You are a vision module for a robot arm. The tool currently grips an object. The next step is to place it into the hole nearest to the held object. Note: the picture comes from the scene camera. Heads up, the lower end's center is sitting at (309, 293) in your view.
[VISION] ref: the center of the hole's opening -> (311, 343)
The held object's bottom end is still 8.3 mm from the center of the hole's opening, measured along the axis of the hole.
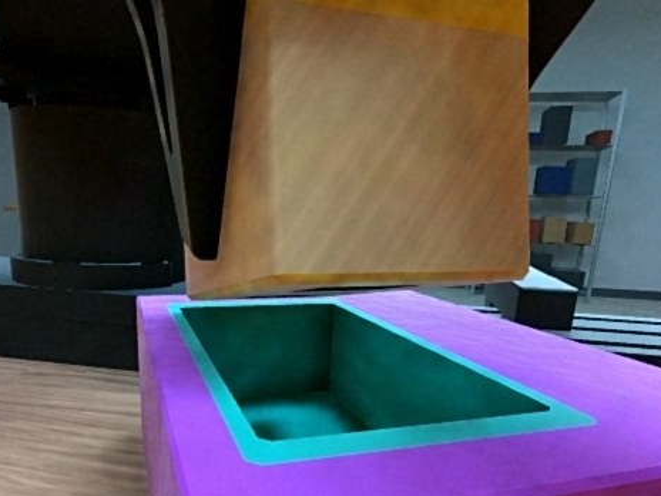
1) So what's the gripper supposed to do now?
Tilt the object's rear end 4.4° right and 11.0° toward the camera, pivoting on its lower end. Then push it straight in.
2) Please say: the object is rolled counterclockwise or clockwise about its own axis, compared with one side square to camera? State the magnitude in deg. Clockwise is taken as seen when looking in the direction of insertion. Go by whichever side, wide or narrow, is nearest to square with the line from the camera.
counterclockwise, 21.0°
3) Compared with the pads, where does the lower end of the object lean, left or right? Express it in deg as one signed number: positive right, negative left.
+1.0
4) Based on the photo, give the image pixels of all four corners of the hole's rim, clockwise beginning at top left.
(178, 307), (332, 302), (557, 410), (260, 442)
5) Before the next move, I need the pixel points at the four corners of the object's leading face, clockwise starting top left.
(186, 301), (274, 285), (536, 279), (323, 297)
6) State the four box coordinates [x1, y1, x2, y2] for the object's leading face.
[186, 279, 536, 301]
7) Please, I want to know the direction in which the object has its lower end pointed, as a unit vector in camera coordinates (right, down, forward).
[0.04, 1.00, 0.06]
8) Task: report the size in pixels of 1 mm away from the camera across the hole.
1.5
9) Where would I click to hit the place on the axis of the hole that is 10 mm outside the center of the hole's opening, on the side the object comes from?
(314, 283)
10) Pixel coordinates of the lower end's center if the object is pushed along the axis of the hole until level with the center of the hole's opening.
(307, 342)
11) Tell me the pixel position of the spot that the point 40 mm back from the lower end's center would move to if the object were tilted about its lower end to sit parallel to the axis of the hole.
(321, 17)
